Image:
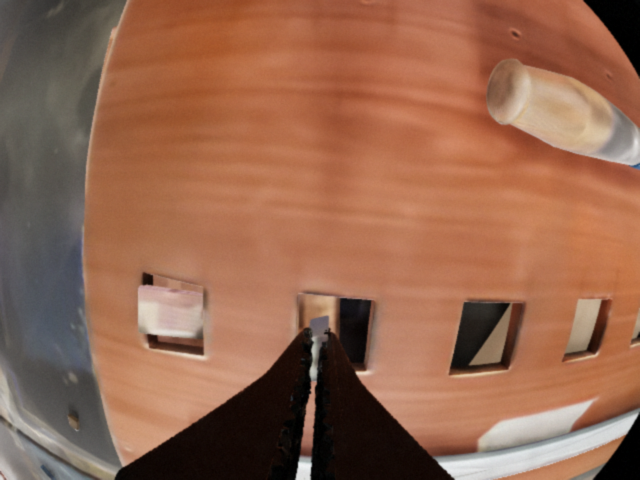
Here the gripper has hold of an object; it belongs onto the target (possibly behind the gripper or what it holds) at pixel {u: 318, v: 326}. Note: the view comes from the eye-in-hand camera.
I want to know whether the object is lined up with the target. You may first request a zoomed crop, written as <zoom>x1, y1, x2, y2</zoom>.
<zoom>220, 200, 410, 390</zoom>
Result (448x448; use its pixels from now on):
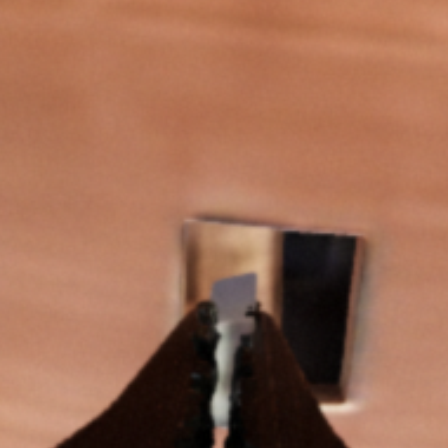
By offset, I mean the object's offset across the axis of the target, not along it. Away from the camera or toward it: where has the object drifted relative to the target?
Toward it
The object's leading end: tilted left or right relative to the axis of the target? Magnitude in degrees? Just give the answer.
0.2° right
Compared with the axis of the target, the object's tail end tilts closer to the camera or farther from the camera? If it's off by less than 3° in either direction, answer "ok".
farther
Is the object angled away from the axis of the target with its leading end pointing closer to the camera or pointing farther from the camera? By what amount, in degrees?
11.7° closer
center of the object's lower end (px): (230, 323)
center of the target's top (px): (231, 298)
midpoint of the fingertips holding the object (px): (229, 338)
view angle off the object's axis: 34.8°
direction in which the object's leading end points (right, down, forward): [0.05, -0.28, 0.96]
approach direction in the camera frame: [0.03, -0.08, 1.00]
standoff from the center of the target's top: 29.9 mm
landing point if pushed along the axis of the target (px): (236, 260)
